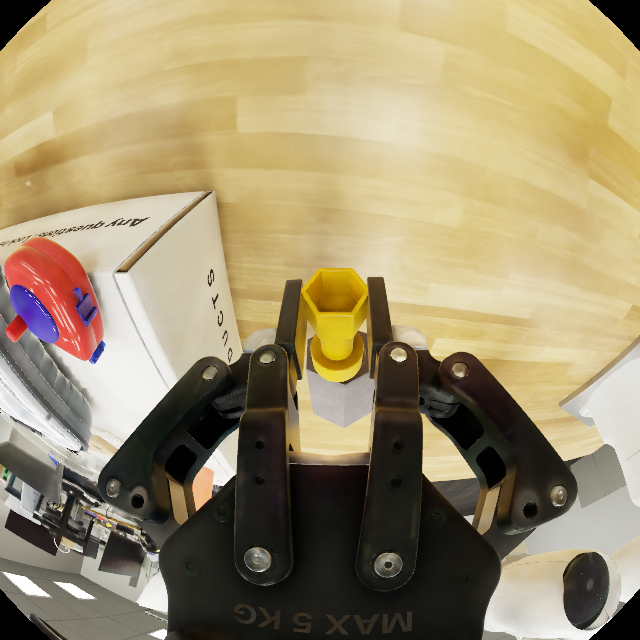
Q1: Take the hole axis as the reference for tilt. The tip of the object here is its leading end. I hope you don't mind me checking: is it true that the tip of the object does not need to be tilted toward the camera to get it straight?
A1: No

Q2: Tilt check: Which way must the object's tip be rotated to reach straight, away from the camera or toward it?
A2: The tip must be rotated 16° toward the camera.

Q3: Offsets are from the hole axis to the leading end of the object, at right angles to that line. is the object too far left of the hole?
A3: yes

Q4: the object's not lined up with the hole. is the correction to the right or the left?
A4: to the right

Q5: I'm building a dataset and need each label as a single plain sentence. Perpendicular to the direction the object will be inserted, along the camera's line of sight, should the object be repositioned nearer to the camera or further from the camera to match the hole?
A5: It should be repositioned further from the camera.
